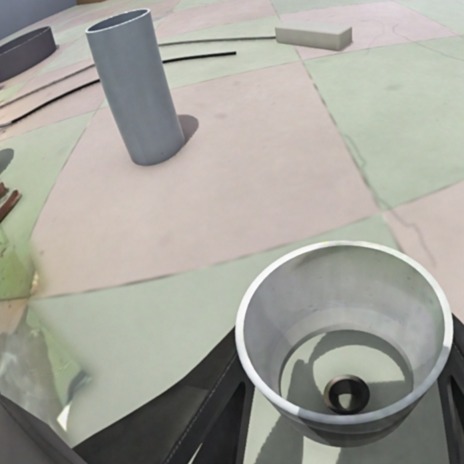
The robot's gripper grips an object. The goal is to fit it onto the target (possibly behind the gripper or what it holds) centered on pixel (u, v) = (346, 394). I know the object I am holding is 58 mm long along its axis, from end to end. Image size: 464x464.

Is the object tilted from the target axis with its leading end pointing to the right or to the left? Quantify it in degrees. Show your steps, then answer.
Leading end at [346, 383]
50 mm back along its center line: [344, 332]
If it were straight, that would be at [345, 344]
The difference has a component of 1.4 px to the left
At about 3.85 px/mm, that's 1.4 / 3.85 = 0.4 mm
Its tail end leans asin(0.4 / 50) = 0° that way
Final answer: 0°
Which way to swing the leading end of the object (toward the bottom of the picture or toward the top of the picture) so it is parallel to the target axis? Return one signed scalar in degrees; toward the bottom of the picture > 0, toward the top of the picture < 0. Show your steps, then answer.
Leading end at [346, 383]
50 mm back along its center line: [344, 332]
If it were straight, that would be at [345, 344]
The difference has a component of 11.6 px toward the top of the picture
At about 3.38 px/mm, that's 11.6 / 3.38 = 3.4 mm
Its tail end leans asin(3.4 / 50) = 4° that way, so its leading end points toward the bottom of the picture
Final answer: -4
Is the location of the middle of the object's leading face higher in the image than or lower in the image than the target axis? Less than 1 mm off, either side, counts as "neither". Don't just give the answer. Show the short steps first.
Leading end at [346, 383], target at [346, 394]
Gap along the axis ≈ 3.9 mm
Pushed straight on, it lands at [346, 385]
Its miss has a component of 8.9 px toward the top of the picture
Scale that way ≈ 2.28 px/mm
Offset = 8.9 / 2.28 = 3.9 mm
Final answer: higher
